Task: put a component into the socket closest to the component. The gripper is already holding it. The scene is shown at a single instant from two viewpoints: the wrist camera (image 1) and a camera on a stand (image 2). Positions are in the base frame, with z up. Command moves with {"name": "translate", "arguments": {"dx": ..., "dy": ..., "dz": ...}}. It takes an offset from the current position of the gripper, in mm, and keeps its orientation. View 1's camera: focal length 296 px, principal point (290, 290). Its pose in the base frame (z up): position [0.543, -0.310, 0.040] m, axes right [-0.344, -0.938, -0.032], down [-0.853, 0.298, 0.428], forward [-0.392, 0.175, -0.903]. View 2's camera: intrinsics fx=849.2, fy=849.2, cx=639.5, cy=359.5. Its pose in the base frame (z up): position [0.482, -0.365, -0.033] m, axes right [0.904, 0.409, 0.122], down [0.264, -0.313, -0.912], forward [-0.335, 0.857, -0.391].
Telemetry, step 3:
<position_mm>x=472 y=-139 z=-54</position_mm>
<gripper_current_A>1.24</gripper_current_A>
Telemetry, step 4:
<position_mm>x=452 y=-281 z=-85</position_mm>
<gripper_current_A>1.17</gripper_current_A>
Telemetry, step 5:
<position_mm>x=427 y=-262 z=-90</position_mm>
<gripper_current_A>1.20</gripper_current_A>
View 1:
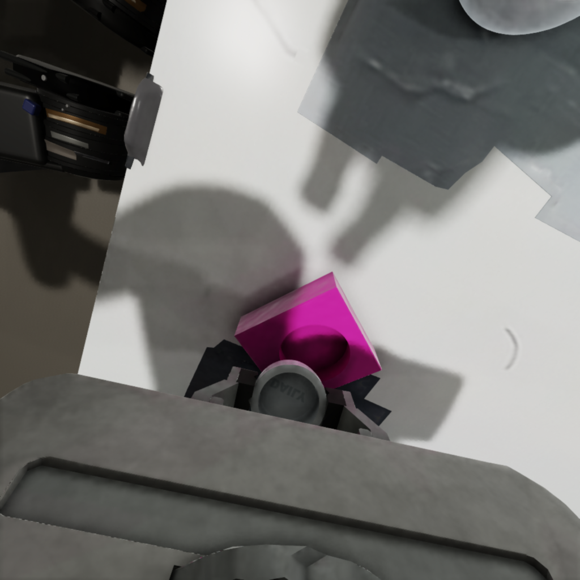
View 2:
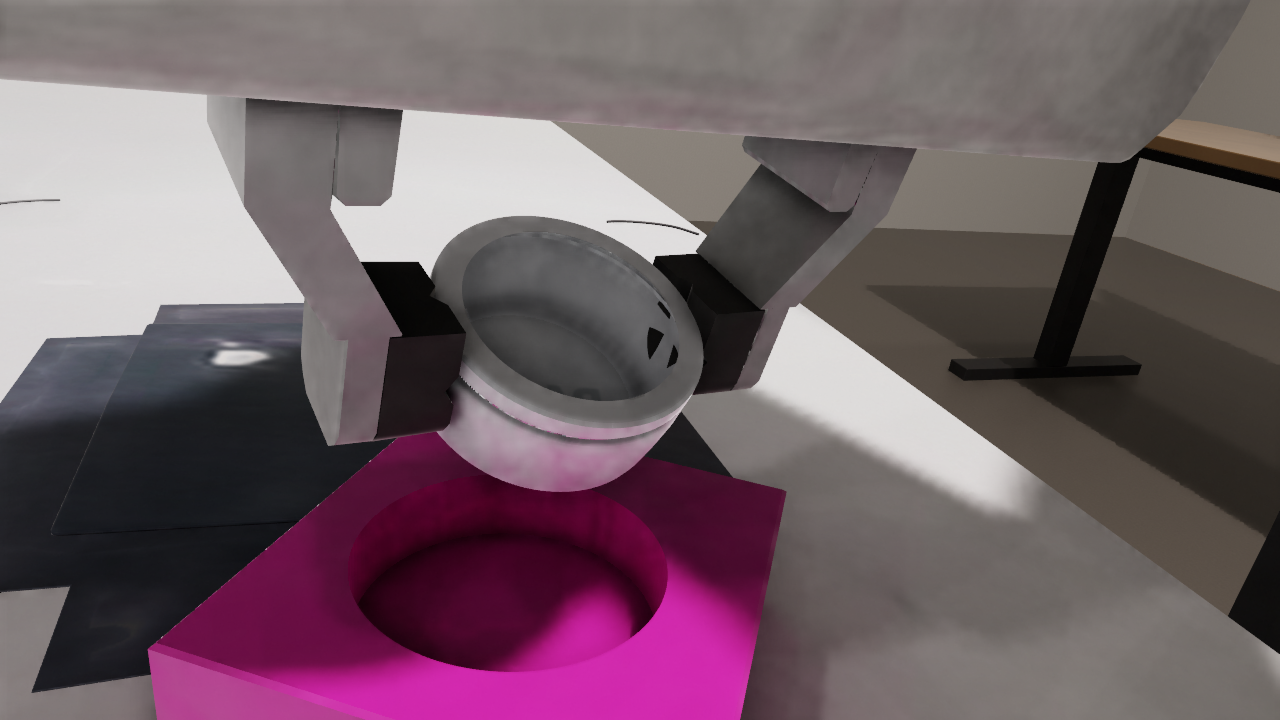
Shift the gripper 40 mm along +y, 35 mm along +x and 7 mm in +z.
{"name": "translate", "arguments": {"dx": 35, "dy": 40, "dz": 7}}
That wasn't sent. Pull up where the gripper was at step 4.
x=452 y=-281 z=-85
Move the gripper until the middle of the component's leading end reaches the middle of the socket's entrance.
{"name": "translate", "arguments": {"dx": 10, "dy": -20, "dz": -14}}
